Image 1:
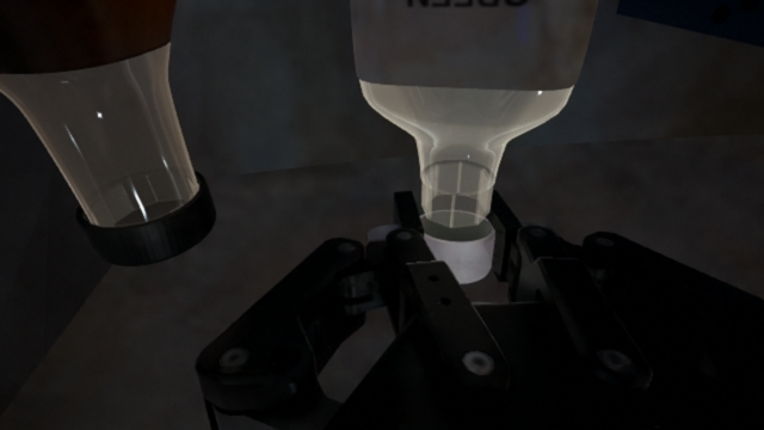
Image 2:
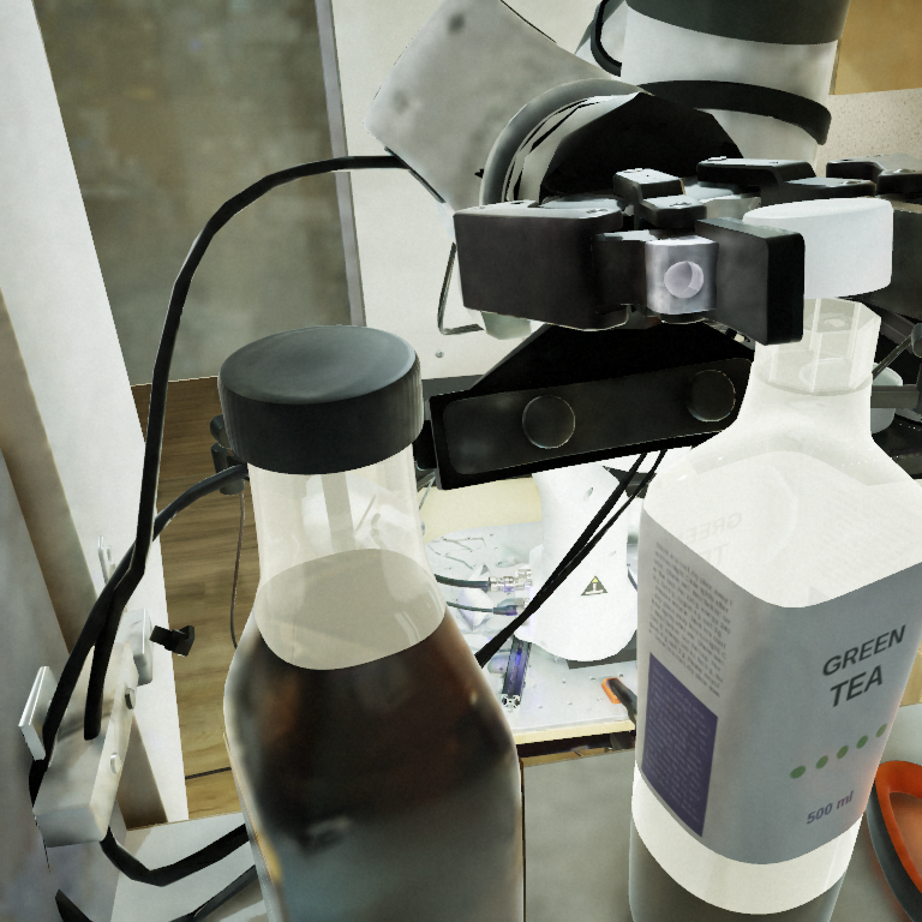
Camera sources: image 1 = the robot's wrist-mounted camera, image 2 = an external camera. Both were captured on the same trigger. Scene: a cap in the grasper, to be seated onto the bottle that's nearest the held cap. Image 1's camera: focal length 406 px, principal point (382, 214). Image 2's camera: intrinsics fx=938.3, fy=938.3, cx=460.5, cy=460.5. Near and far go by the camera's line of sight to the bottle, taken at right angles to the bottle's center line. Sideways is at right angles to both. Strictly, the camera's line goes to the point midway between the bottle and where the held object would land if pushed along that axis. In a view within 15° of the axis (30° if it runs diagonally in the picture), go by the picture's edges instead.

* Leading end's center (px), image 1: (454, 225)
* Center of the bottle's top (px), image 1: (454, 208)
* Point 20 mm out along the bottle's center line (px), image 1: (451, 250)
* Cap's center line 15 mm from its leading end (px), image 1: (451, 260)
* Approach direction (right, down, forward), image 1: [-0.03, -0.82, -0.57]
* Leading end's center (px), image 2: (815, 285)
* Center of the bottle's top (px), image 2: (819, 313)
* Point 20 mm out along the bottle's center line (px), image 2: (832, 223)
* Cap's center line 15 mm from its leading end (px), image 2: (815, 215)
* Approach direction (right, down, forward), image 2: [0.05, 0.87, 0.49]
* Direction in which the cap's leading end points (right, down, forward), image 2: [0.12, 0.94, 0.32]
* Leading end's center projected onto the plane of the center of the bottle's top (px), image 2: (811, 309)
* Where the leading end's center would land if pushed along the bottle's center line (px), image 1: (455, 213)

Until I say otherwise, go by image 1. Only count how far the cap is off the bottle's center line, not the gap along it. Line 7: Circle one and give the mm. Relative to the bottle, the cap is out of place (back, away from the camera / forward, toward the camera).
Forward, toward the camera, 2.8 mm

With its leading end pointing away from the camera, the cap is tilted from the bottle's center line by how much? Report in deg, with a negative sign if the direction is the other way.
11

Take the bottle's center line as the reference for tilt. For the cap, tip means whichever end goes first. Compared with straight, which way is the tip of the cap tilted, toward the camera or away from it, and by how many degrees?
Away from the camera, 11°

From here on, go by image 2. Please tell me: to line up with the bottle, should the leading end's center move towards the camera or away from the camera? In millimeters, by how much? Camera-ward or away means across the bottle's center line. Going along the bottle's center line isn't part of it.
Towards, 2.2 mm

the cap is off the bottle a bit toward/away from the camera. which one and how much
away, 2.2 mm
